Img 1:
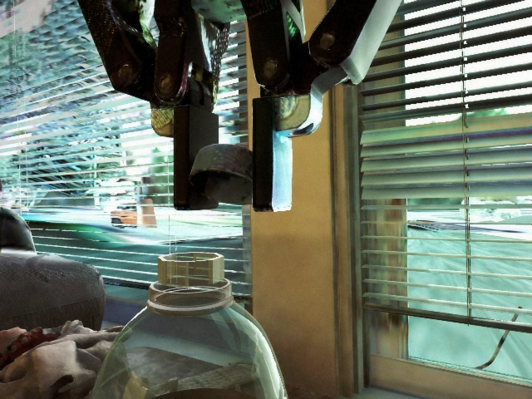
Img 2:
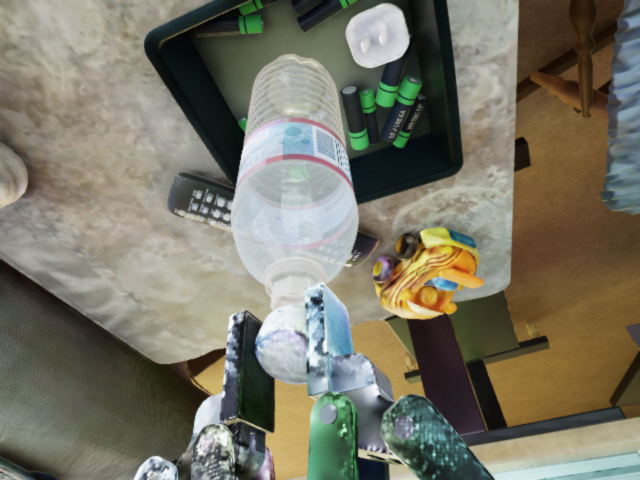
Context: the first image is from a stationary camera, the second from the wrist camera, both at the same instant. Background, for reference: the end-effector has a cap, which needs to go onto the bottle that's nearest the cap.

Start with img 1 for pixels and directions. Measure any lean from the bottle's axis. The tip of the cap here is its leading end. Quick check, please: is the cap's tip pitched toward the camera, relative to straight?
Yes

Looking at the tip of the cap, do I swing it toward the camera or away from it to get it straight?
Away

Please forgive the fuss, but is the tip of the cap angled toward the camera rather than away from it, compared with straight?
Yes

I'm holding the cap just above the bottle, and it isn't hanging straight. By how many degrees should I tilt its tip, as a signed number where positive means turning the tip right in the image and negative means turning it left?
14°

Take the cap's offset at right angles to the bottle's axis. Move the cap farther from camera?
No

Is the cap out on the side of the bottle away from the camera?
Yes

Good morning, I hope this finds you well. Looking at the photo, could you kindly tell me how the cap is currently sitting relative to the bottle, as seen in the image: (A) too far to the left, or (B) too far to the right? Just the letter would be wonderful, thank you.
B

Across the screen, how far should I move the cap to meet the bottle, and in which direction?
12 mm to the left

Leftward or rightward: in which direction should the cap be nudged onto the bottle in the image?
Leftward
